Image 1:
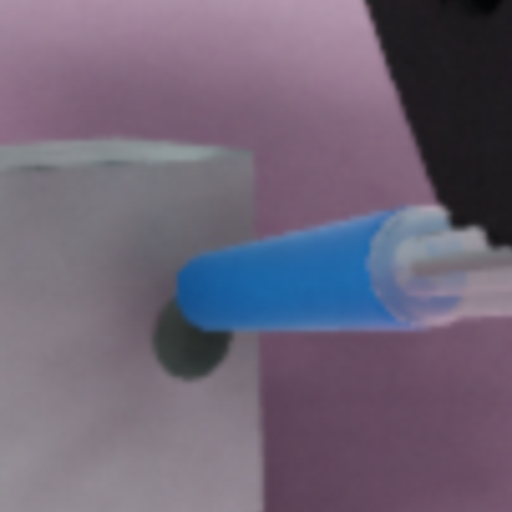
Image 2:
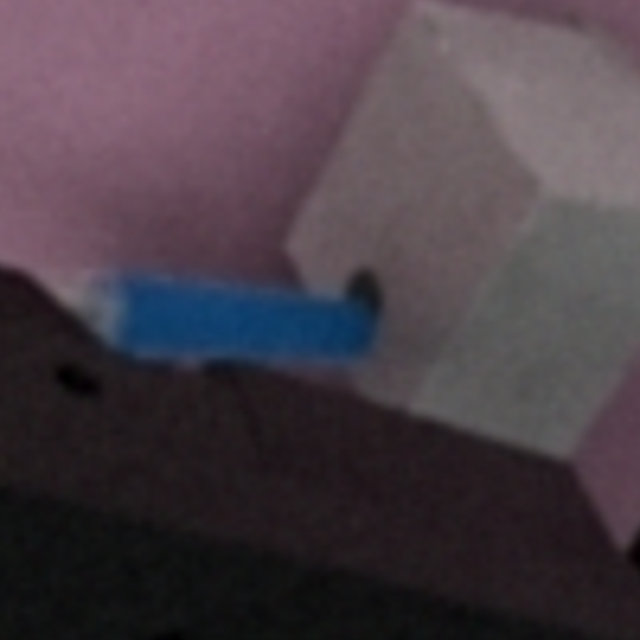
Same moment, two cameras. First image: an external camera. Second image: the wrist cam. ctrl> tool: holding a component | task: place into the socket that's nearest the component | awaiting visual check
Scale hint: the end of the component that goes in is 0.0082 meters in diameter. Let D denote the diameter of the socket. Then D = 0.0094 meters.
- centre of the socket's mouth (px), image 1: (193, 334)
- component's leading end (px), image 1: (209, 291)
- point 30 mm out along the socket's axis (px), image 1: (378, 390)
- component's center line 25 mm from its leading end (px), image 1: (322, 278)
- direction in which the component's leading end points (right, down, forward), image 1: [-0.46, 0.04, 0.89]
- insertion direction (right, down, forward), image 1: [-0.60, -0.14, 0.78]
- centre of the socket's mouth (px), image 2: (361, 304)
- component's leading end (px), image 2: (356, 331)
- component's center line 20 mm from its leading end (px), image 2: (241, 323)
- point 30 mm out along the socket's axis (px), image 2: (151, 283)
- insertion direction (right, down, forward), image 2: [0.84, 0.11, 0.53]
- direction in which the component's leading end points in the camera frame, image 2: [0.68, 0.10, 0.72]
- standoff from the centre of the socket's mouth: 2.4 mm
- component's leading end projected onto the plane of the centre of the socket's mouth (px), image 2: (372, 332)
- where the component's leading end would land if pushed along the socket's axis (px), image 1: (197, 288)

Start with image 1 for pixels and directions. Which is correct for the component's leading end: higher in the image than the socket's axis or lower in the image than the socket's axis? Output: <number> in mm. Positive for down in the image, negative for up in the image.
-4.6

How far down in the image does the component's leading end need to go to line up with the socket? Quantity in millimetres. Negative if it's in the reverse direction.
4.6

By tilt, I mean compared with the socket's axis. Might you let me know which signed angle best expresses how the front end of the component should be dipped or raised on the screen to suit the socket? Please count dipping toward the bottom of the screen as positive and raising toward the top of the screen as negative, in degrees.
-7°

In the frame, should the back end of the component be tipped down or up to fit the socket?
down

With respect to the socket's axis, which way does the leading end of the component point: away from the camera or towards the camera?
away

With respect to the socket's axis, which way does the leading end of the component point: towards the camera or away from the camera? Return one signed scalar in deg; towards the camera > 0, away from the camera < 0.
-12

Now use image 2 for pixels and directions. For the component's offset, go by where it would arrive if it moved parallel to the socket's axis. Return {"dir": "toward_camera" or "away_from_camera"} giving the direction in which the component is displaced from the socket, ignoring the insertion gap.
{"dir": "toward_camera"}
